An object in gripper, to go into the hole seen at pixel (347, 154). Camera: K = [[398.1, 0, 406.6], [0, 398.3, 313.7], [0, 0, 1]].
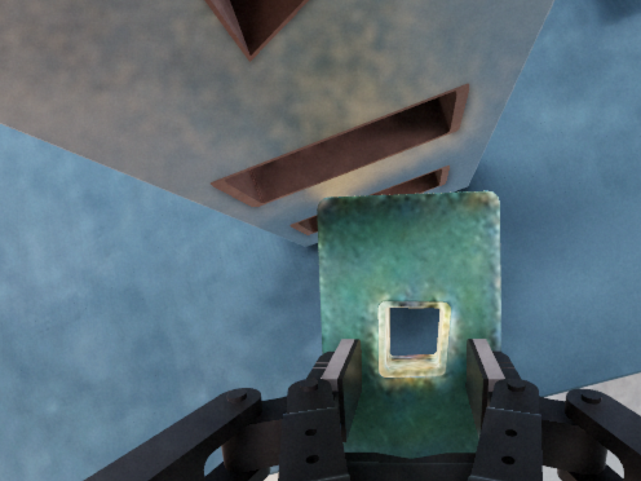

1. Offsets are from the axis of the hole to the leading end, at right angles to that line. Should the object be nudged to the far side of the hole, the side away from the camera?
No

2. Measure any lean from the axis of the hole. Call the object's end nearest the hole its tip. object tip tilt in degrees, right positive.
18.6

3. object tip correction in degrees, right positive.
-18.6

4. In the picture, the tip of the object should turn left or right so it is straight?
left

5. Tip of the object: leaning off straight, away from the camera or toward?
Toward

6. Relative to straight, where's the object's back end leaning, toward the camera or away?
It's leaning away from the camera.

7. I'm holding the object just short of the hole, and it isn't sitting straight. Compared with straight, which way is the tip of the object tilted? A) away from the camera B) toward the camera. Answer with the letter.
B

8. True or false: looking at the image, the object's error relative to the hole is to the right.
True

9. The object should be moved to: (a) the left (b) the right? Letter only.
a

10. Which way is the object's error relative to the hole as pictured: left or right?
Right
